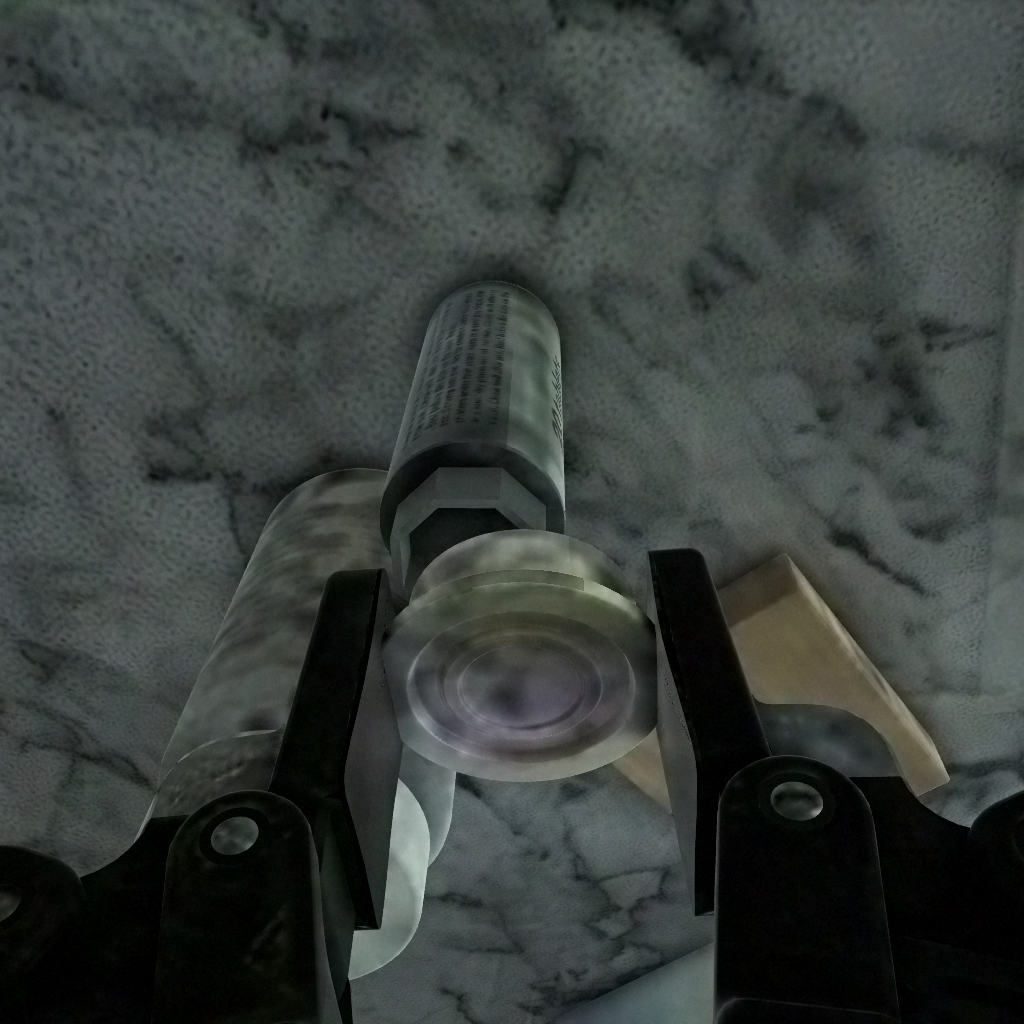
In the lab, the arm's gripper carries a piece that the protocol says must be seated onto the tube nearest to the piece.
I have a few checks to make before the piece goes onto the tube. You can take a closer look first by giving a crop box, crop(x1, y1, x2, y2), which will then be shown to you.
crop(260, 320, 750, 810)
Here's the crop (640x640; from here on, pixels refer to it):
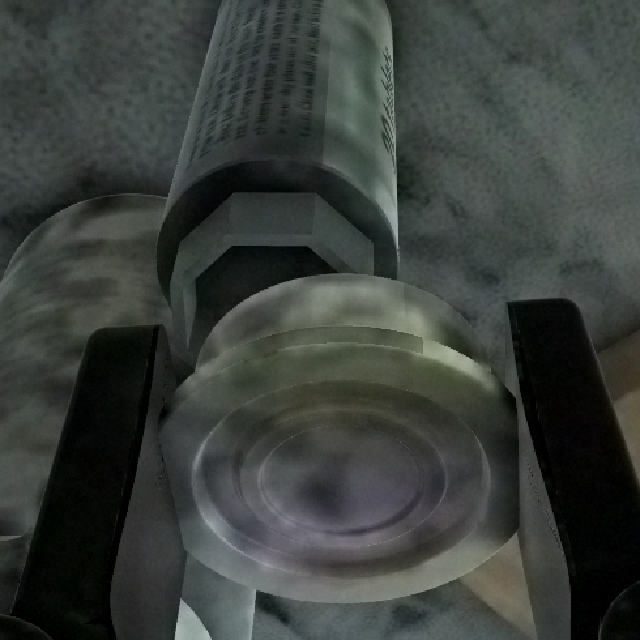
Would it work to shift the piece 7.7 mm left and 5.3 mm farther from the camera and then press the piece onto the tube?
No. Swing the piece's rear end 9° closer to the camera, pivoting on its leading end. Then make that move, and guide it straight on.
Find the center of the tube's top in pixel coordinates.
x=272, y=320
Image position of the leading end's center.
x=342, y=383
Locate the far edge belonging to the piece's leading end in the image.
x=332, y=480
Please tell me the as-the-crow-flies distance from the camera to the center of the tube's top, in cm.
14.9 cm
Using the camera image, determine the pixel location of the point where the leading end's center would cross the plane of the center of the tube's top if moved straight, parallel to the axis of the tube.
x=345, y=285
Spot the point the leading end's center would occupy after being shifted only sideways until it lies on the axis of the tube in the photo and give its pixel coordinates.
x=261, y=420
